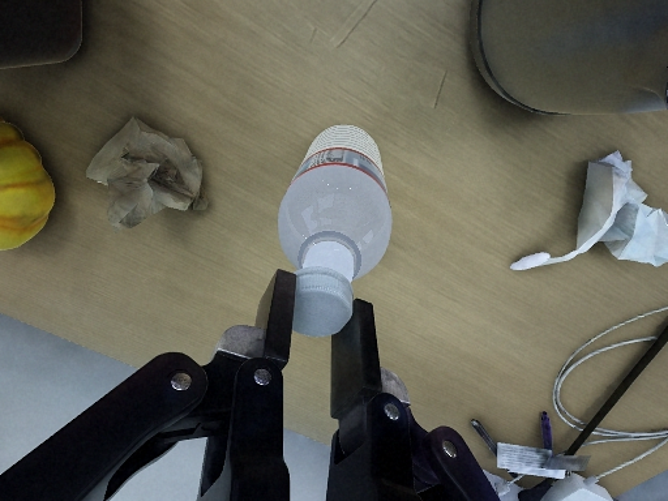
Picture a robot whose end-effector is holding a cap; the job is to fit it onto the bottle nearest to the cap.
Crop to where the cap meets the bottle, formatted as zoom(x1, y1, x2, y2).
zoom(250, 220, 390, 360)
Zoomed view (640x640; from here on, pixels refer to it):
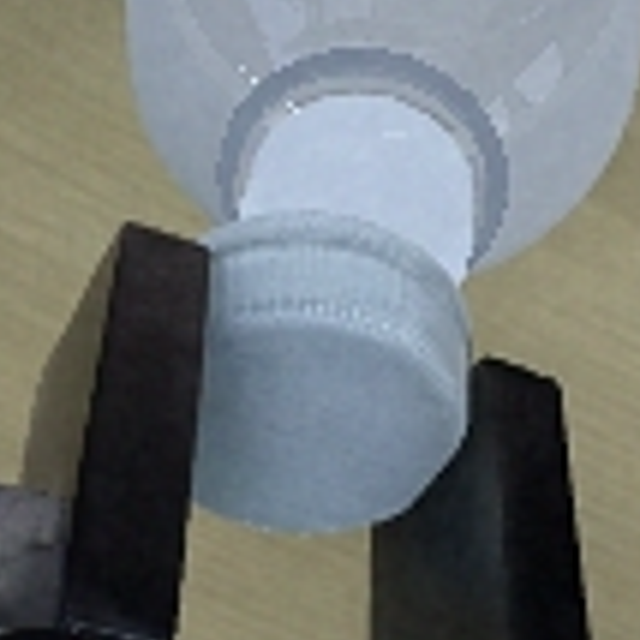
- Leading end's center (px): [306, 332]
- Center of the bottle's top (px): [353, 242]
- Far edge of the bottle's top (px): [337, 338]
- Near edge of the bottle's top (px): [370, 140]
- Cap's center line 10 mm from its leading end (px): [300, 421]
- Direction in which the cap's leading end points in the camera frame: [0.01, -0.63, 0.77]
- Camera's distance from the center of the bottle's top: 15.5 cm
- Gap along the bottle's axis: 16.0 mm
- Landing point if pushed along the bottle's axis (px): [323, 233]
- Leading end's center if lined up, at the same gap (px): [338, 342]
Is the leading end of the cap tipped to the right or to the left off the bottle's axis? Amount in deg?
4.5° left
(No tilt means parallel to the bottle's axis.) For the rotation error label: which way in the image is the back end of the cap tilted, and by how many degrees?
Right, 4.5°
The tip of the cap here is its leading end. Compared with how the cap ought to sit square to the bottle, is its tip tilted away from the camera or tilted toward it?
Toward it
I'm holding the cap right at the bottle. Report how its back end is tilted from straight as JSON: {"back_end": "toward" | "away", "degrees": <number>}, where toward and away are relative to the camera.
{"back_end": "away", "degrees": 9.9}
